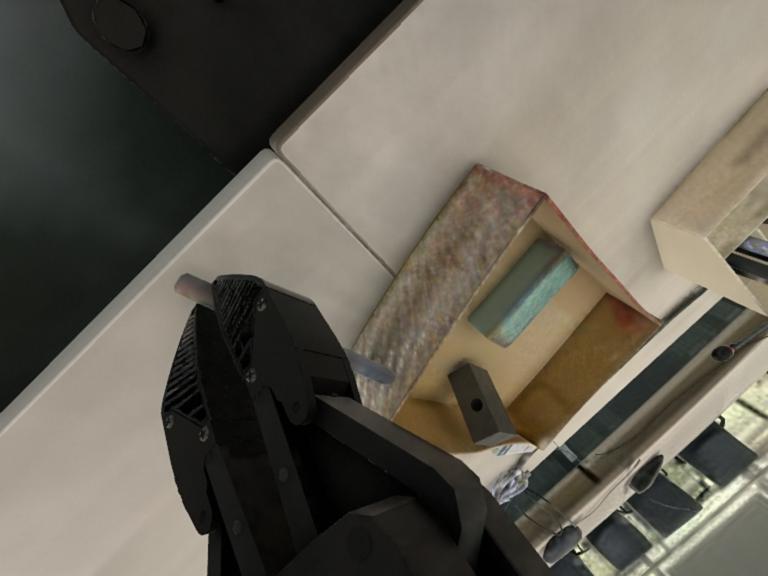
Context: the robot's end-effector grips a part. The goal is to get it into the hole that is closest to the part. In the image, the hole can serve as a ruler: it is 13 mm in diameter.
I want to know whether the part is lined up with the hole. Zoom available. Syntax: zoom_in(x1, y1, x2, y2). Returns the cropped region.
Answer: zoom_in(320, 290, 540, 510)
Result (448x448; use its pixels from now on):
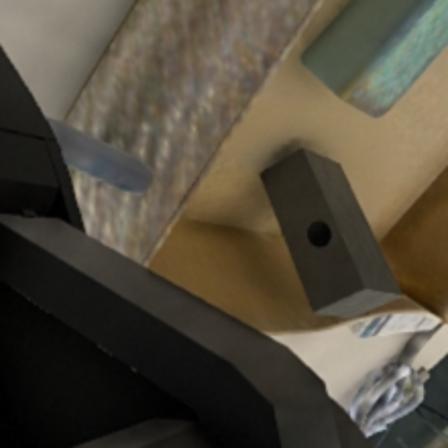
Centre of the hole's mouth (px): (319, 234)
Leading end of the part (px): (143, 180)
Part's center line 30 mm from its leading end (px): (82, 152)
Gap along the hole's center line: 142.1 mm
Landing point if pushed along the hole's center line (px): (333, 233)
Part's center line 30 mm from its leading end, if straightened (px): (82, 163)
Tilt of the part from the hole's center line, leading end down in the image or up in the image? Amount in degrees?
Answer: Down, 6 deg
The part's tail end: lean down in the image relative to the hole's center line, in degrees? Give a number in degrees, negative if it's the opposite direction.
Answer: -6
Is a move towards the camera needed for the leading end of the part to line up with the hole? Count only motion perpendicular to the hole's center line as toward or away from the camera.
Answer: No
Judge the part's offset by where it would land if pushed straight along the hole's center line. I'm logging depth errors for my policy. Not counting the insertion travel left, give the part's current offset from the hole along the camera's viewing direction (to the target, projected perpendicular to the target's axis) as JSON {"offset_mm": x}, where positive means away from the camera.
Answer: {"offset_mm": -7.1}
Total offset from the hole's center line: 7.4 mm
